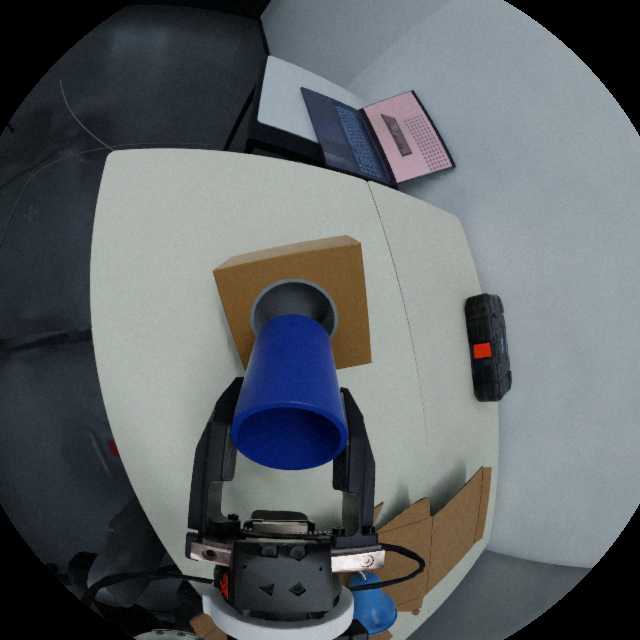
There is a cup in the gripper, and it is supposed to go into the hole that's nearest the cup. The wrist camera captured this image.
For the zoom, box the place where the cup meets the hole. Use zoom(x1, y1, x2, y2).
zoom(140, 220, 430, 510)
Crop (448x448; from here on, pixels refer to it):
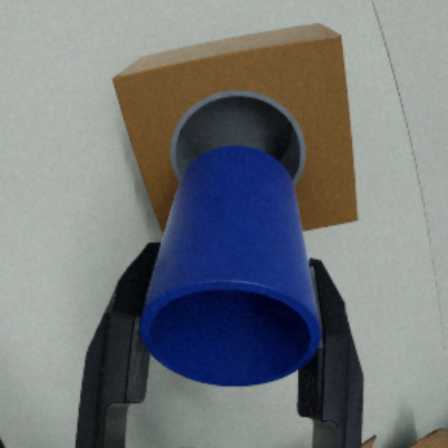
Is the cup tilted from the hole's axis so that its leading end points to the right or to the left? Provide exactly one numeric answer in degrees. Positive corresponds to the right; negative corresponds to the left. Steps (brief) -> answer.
Leading end at (236, 198)
50 mm back along its center line: (232, 283)
If it were straight, that would be at (234, 279)
The difference has a component of 2.6 px to the left
At about 3.15 px/mm, that's 2.6 / 3.15 = 0.8 mm
Its back end leans asin(0.8 / 50) = 1° that way, so its leading end points to the right
Answer: 1
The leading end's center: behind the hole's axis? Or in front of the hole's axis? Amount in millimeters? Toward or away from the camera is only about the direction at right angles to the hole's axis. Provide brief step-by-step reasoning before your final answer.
Leading end at (236, 198), hole at (237, 156)
Gap along the axis ≈ 9.6 mm
Pushed straight in, it lands at (236, 187)
Its miss has a component of 30.9 px away from the viewer
Scale that way ≈ 2.05 px/mm
Offset = 30.9 / 2.05 = 15.1 mm
Answer: 15.1 mm behind
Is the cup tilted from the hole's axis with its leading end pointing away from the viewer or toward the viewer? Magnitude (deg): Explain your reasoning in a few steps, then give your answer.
If it were straight, the cup would be seen about 31° from end-on
It's seen about 33° from end-on
Its back end leans 33 - 31 = 2° away from the viewer, so its leading end points toward the viewer
Answer: 2° toward
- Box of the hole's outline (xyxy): [175, 96, 300, 210]
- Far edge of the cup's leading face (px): (235, 244)
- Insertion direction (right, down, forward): [-0.08, -0.41, 0.91]
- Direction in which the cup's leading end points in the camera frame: [-0.06, -0.45, 0.89]
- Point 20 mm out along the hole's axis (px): (237, 178)
